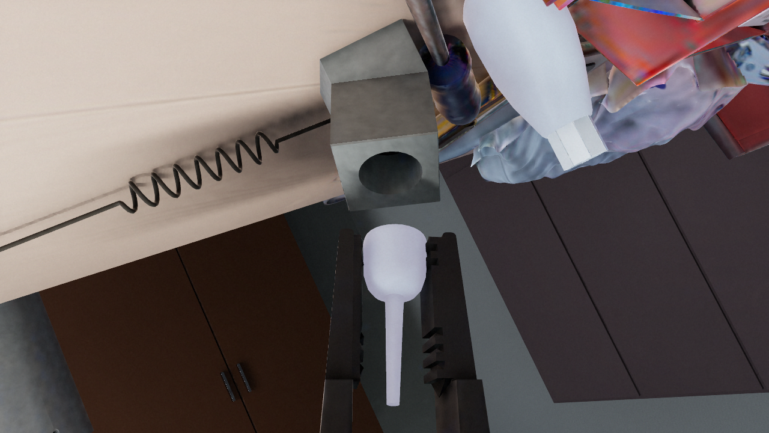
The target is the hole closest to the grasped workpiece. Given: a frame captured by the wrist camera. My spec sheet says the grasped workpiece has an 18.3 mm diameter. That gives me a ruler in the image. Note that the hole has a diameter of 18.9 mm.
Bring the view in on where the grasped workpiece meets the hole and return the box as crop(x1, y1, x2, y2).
crop(240, 3, 670, 433)
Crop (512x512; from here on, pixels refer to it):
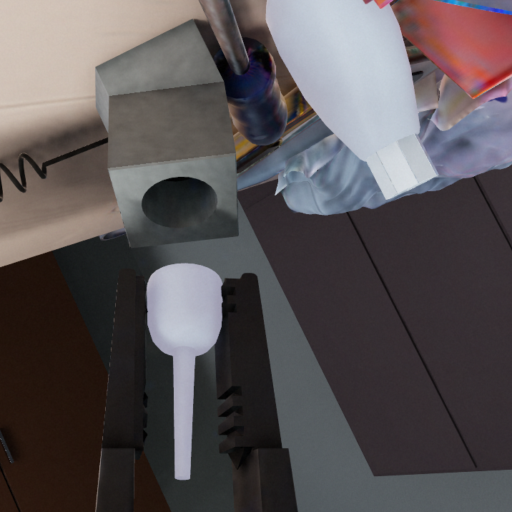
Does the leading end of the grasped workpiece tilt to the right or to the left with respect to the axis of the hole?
right
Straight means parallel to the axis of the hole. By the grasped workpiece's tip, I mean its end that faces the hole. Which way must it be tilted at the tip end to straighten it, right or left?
left
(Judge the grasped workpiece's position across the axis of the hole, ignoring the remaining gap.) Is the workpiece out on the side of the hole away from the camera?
Yes
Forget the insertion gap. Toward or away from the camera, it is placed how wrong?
Too far away from the camera
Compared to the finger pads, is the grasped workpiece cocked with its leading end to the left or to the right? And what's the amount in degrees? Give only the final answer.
right, 3°
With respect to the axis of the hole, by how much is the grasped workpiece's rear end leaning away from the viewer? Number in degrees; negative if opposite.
2
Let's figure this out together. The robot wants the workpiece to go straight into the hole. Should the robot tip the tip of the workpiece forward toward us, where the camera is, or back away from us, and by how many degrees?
Back away from us, 2 degrees.
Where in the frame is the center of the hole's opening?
(179, 203)
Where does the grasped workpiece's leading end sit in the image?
(185, 283)
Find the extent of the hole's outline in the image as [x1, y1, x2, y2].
[141, 176, 217, 227]
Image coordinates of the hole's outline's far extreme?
(181, 227)
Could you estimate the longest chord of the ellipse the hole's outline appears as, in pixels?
76 px
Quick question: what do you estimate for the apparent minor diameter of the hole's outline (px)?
51 px
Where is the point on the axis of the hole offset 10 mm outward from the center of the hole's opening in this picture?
(182, 235)
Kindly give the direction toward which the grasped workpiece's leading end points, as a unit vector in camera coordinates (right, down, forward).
[0.02, -0.82, 0.57]
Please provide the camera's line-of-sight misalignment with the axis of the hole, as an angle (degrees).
48°
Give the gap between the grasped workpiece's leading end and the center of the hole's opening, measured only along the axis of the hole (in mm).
18 mm
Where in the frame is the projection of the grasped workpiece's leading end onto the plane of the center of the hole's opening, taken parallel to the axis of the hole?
(180, 224)
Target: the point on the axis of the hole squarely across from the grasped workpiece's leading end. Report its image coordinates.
(184, 263)
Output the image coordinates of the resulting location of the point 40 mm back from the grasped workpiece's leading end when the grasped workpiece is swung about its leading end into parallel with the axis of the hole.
(198, 449)
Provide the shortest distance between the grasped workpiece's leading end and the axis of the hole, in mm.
8 mm
